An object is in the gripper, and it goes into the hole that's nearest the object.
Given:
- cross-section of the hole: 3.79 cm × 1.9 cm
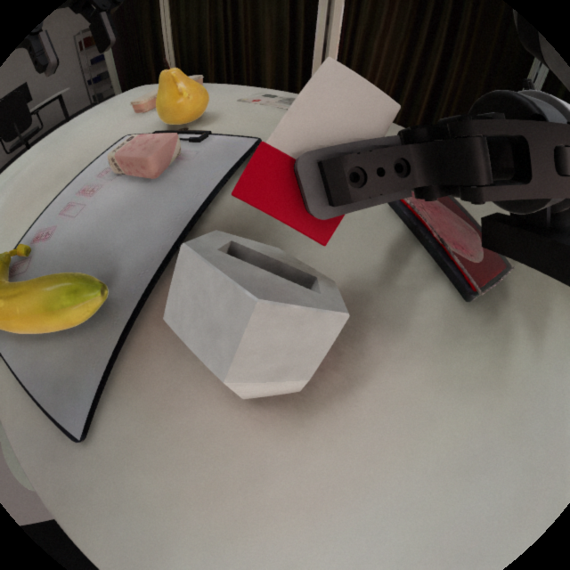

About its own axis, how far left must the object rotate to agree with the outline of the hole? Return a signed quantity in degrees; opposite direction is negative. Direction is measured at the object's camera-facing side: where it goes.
+8

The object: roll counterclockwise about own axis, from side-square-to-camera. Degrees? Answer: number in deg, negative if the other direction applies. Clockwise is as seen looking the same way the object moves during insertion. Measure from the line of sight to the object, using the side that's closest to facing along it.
+6

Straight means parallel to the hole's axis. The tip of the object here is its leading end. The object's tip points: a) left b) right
a

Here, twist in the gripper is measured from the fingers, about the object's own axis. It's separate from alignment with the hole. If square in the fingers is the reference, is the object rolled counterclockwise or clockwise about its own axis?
clockwise

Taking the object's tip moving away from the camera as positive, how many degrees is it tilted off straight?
-2°

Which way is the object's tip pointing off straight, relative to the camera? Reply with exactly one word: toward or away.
toward

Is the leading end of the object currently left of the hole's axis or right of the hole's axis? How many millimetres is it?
left, 5 mm

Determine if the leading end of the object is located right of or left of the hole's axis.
left
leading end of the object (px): (277, 218)
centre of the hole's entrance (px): (272, 264)
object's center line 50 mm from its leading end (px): (345, 109)
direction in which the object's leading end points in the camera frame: [-0.50, 0.82, 0.28]
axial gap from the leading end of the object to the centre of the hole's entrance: 16 mm
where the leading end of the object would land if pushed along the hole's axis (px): (261, 257)
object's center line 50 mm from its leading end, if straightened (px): (332, 101)
